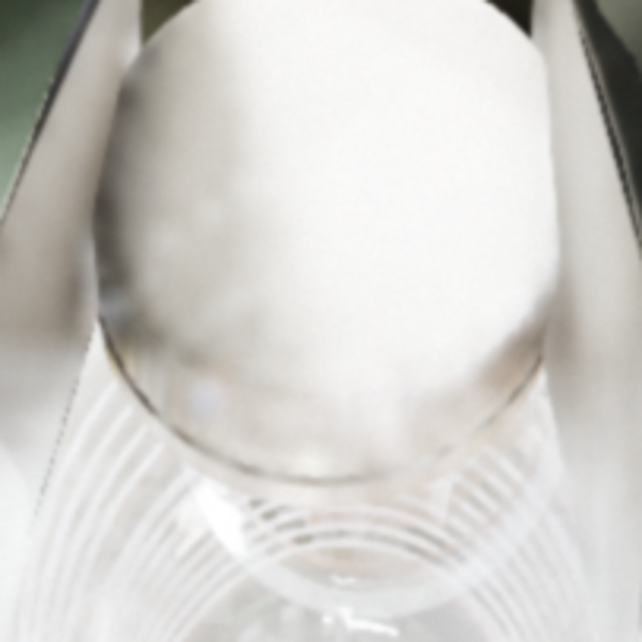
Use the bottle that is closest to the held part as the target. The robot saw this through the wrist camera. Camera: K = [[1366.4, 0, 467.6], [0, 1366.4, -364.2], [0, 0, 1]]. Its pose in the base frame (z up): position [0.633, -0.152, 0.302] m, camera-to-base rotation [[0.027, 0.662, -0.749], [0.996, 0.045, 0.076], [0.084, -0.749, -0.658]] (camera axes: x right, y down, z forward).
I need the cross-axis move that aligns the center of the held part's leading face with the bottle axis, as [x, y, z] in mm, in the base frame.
[-2.0, 3.6, 0.0]
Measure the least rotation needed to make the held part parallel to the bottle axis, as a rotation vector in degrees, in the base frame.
[0, 5, 0]
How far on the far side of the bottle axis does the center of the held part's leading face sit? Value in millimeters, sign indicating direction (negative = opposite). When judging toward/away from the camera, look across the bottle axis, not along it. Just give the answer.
-2
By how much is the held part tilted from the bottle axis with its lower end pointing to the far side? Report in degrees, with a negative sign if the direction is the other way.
-4.9
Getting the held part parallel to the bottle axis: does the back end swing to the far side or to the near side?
near side
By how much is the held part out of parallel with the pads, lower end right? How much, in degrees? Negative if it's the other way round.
0.7
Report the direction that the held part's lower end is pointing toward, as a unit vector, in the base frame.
[0.09, 0.00, -1.00]
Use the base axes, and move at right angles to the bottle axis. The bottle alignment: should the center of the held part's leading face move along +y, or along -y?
+y
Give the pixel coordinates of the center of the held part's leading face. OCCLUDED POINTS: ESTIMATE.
(335, 253)
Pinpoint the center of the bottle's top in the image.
(385, 309)
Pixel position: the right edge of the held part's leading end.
(565, 265)
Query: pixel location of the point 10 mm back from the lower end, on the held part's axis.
(339, 159)
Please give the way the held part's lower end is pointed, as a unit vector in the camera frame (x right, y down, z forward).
[-0.08, 0.80, 0.59]
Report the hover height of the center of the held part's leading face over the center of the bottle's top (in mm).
13 mm
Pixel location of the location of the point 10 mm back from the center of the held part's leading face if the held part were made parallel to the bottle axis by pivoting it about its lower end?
(339, 173)
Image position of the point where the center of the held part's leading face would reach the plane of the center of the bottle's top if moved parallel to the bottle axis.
(331, 339)
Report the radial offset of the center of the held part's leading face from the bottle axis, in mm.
4 mm
